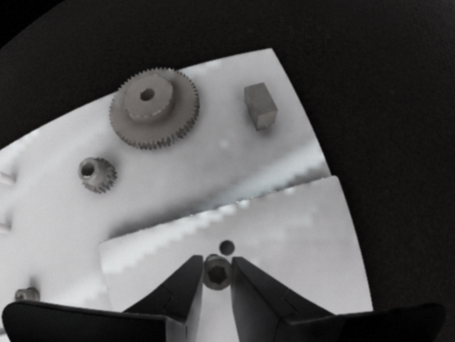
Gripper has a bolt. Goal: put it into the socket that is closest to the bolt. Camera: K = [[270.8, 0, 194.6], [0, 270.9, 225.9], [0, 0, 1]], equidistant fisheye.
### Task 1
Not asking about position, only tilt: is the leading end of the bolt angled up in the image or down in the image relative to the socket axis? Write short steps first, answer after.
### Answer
Leading end at x=213, y=262
20 mm back along its center line: x=216, y=270
If it were straight, that would be at x=210, y=263
The difference has a component of 7.5 px down in the image
At about 2.4 px/mm, that's 7.5 / 2.4 = 3.1 mm
Its top leans asin(3.1 / 20) = 9° that way, so its leading end points up in the image
Answer: Up
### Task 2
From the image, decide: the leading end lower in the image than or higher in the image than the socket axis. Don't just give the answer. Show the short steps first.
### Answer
Leading end at x=213, y=262, socket at x=226, y=247
Gap along the axis ≈ 14.9 mm
Pushed straight in, it lands at x=215, y=261
Its miss has a component of 14.5 px down in the image
Scale that way ≈ 1.84 px/mm
Offset = 14.5 / 1.84 = 7.9 mm
Answer: Lower
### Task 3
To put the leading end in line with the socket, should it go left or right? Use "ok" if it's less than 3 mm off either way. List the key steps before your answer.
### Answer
Leading end at x=213, y=262, socket at x=226, y=247
Gap along the axis ≈ 14.9 mm
Pushed straight in, it lands at x=215, y=261
Its miss has a component of 11.4 px left
Scale that way ≈ 1.84 px/mm
Offset = 11.4 / 1.84 = 6.2 mm
Answer: Right
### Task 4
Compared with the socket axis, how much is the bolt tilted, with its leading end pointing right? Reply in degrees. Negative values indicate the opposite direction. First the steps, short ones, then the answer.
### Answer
Leading end at x=213, y=262
20 mm back along its center line: x=216, y=270
If it were straight, that would be at x=210, y=263
The difference has a component of 6.0 px right
At about 2.4 px/mm, that's 6.0 / 2.4 = 2.5 mm
Its top leans asin(2.5 / 20) = 7° that way, so its leading end points left
Answer: -7
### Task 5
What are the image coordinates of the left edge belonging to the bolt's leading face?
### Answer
x=204, y=262
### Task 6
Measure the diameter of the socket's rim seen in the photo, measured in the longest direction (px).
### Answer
17 px
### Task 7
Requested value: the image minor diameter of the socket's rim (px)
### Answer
16 px
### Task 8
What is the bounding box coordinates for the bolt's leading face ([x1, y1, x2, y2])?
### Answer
[204, 253, 221, 270]
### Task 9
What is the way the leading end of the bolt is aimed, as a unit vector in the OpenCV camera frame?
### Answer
[0.01, -0.04, 1.00]
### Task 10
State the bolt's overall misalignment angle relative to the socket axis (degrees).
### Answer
12 deg
